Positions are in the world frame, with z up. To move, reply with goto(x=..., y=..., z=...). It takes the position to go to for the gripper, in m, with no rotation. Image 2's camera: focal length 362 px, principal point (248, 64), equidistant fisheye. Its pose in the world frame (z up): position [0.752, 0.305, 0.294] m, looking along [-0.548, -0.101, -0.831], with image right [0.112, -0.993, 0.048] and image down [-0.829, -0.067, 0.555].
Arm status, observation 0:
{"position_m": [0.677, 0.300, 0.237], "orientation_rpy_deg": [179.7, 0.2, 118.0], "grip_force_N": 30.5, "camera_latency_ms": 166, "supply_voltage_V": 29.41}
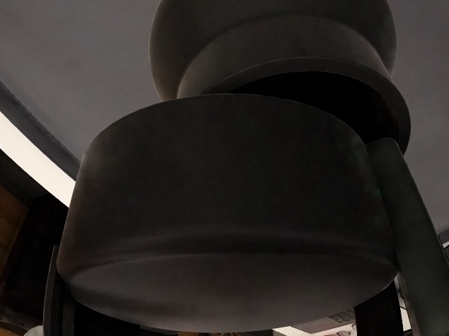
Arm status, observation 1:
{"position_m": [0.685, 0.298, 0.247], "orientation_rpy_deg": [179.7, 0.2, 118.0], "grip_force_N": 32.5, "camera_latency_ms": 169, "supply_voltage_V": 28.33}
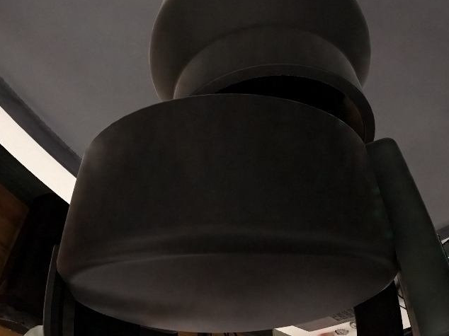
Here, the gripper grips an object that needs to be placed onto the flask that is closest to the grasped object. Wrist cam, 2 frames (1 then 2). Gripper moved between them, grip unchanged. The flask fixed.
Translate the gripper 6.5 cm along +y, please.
goto(x=0.685, y=0.363, z=0.247)
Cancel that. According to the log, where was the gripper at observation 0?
[0.677, 0.300, 0.237]
